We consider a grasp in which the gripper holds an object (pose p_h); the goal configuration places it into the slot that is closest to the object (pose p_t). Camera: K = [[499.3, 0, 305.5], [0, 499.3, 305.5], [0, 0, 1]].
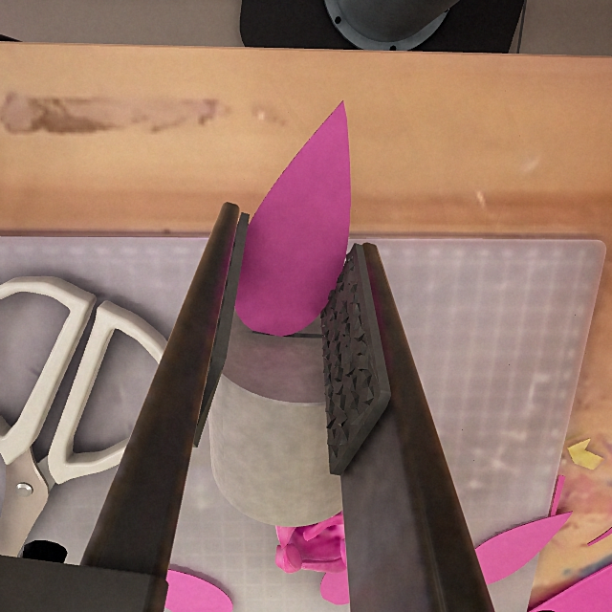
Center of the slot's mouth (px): (299, 335)
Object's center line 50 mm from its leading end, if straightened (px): (273, 155)
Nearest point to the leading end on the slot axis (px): (300, 328)
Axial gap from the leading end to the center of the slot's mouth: 3 mm
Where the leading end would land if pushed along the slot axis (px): (266, 340)
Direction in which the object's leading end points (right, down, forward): [-0.28, 0.75, 0.60]

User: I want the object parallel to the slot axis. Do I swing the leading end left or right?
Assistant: Right
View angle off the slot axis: 51°
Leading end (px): (266, 333)

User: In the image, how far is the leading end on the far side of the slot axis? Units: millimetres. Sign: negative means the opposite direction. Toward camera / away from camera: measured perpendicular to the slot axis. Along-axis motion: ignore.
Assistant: -3

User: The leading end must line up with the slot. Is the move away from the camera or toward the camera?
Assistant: Away

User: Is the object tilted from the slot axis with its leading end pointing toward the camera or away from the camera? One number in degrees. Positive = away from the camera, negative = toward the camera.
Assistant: +3
